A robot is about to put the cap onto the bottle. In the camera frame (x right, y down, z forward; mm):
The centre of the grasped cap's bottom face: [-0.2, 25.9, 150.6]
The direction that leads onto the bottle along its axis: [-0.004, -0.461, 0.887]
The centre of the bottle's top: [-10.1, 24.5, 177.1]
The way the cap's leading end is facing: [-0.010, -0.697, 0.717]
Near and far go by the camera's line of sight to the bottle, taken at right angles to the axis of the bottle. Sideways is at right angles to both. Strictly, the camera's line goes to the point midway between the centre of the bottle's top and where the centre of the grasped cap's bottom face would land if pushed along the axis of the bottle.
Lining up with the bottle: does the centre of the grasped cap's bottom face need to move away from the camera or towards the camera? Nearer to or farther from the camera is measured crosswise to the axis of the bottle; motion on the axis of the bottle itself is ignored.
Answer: Away

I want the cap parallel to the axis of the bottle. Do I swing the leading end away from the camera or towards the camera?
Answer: Away

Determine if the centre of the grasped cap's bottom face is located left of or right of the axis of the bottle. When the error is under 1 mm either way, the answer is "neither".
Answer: Right

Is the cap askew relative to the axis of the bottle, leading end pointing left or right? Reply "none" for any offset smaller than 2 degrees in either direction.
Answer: none
